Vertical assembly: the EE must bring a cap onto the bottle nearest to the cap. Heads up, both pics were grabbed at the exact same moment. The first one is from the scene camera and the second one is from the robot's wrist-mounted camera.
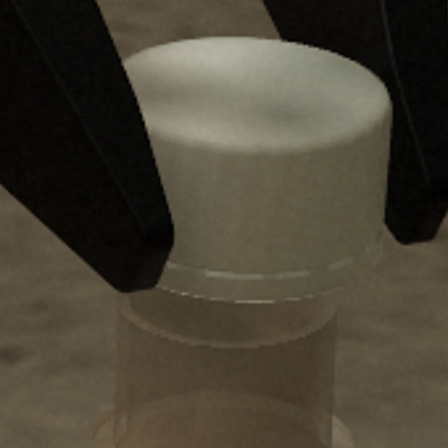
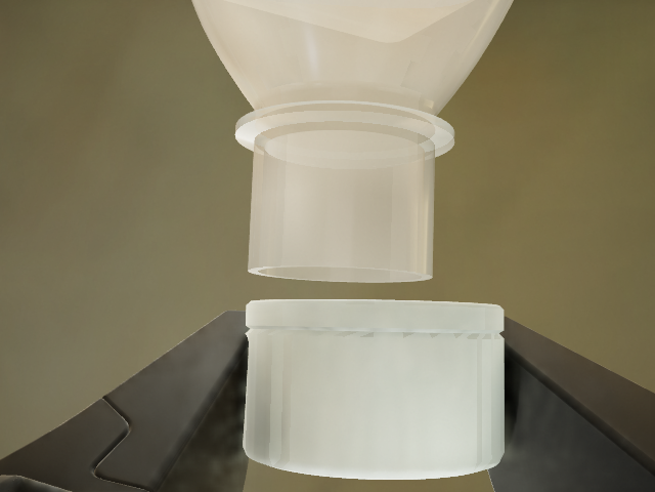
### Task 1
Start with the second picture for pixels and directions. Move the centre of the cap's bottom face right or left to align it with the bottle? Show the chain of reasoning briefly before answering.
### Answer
Leading end at (373, 304), bottle at (339, 275)
Gap along the axis ≈ 4.0 mm
Pushed straight on, it lands at (374, 273)
Its miss has a component of 34.7 px right
Scale that way ≈ 7.6 px/mm
Offset = 34.7 / 7.6 = 4.6 mm
Final answer: Left

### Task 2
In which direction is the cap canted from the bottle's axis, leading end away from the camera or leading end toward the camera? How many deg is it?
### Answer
Toward, 1°

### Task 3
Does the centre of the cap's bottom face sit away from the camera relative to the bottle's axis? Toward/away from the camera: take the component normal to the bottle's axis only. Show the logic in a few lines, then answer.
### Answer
The second picture: leading end at (373, 304), bottle at (339, 275)
The first picture: leading end at (239, 241), bottle at (227, 298)
Let g be the gap along the axis, d the offset away from the second picture's camera, and s the offset to the right in the second picture
s ≈ 4.6 mm
In the second picture it looks 3.5 mm out along the axis: 1.0 g + 0.09 d = 3.5
In the first picture it looks 1.2 mm across the axis (right is positive): 0.53 d + 0.85 s = 1.2
Solving: g = 4.0 mm, d = -5.1 mm
Final answer: No
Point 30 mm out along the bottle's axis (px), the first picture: (233, 48)
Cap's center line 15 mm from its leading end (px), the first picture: (246, 119)
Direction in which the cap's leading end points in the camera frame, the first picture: [-0.05, 0.92, 0.40]
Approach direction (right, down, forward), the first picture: [-0.02, 0.92, 0.39]
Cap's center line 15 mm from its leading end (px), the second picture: (372, 423)
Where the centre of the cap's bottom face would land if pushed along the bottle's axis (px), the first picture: (238, 273)

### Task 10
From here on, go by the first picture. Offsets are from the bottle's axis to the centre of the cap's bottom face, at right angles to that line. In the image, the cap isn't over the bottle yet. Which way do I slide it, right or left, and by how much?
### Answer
Left, 1.2 mm

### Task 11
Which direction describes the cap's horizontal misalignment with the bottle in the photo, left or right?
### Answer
Right

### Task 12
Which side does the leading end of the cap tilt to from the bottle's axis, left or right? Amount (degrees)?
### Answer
Left, 2°

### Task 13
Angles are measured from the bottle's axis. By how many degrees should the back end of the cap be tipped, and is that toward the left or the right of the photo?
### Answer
2°, toward the left.

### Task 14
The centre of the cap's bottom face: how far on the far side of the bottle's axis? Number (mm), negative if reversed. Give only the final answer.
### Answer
+6.7
